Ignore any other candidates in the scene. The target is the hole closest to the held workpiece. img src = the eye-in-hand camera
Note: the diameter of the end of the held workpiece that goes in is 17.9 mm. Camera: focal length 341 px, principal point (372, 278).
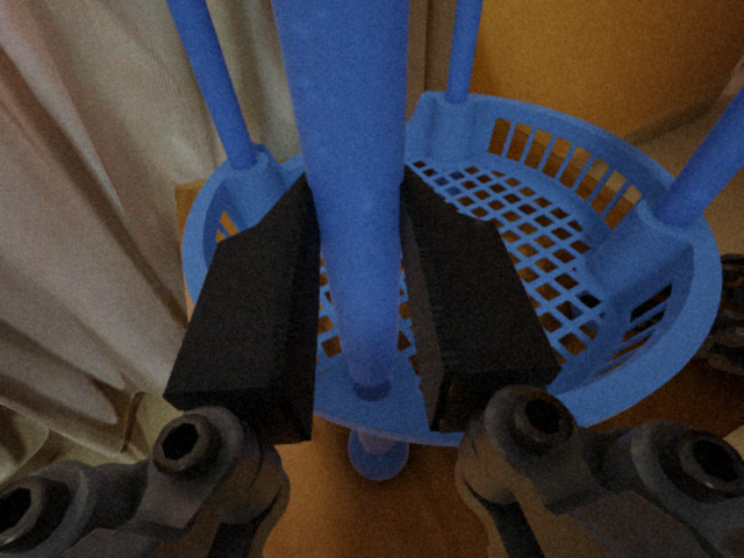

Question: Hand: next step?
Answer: It's lined up and straight, so slide it straight in.
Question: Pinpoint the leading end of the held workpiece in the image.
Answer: (371, 367)
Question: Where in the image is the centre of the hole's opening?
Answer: (371, 380)
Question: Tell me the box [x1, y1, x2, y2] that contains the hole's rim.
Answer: [350, 360, 393, 401]
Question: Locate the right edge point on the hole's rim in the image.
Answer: (393, 378)
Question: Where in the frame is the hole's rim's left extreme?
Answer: (350, 382)
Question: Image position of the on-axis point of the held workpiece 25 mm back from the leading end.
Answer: (368, 333)
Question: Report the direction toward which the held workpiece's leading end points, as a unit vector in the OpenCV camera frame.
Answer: [0.04, 0.67, 0.74]
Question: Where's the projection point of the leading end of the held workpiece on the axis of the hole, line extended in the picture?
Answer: (370, 367)
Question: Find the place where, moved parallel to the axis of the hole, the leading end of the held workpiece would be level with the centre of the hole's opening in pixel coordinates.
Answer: (372, 379)
